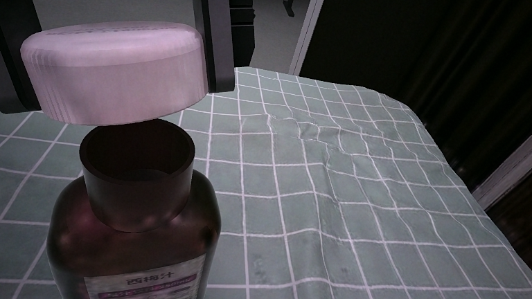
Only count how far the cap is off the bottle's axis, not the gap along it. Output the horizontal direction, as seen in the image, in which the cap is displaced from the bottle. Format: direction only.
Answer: left
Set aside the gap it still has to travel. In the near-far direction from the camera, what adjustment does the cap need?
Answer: Move it farther from the camera.
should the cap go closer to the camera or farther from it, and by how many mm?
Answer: farther from the camera, 2 mm
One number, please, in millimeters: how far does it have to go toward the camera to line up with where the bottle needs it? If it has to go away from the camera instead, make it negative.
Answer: -2 mm
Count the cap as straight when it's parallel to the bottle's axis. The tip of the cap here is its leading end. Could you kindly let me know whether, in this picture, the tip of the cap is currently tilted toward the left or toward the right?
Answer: The tip is tilted toward the right.
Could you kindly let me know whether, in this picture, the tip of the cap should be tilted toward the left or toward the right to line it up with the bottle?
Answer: The tip should be tilted toward the left.
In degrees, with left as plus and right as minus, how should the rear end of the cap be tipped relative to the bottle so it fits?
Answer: -10°
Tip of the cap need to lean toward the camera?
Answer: No
